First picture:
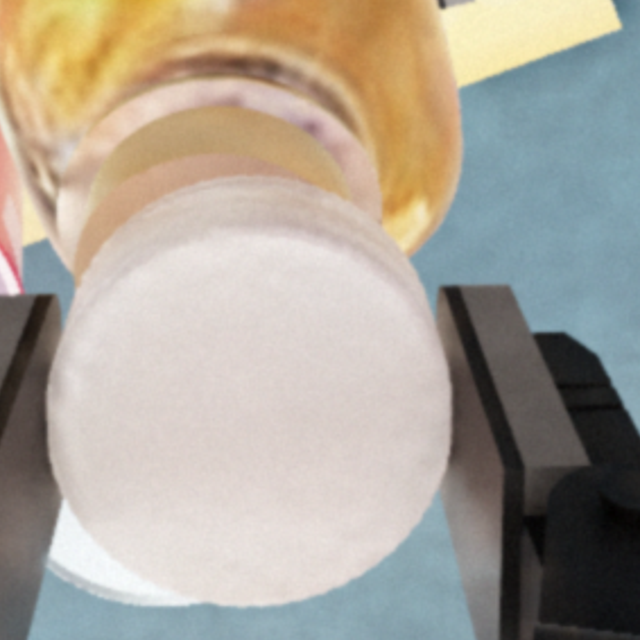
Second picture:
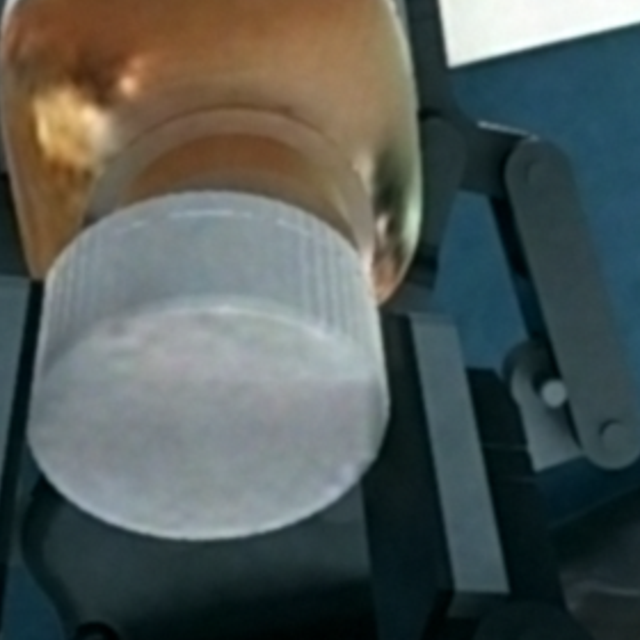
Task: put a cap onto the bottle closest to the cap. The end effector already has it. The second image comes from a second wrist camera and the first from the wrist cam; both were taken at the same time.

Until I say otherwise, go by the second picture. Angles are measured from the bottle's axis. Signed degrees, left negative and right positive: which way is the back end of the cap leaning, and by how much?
-5°
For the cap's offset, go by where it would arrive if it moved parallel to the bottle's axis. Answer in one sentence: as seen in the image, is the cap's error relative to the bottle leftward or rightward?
Its error is leftward.
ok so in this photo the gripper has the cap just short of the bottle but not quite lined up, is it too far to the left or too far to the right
too far to the left
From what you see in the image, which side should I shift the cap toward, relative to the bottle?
The right
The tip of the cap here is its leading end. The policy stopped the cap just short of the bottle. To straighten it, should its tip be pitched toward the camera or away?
Its tip should be pitched away from the camera.
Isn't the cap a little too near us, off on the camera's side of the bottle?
Yes
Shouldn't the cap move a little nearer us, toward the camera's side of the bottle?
No
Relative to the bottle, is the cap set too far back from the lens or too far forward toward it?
Too far forward toward the lens, 2.6 mm.
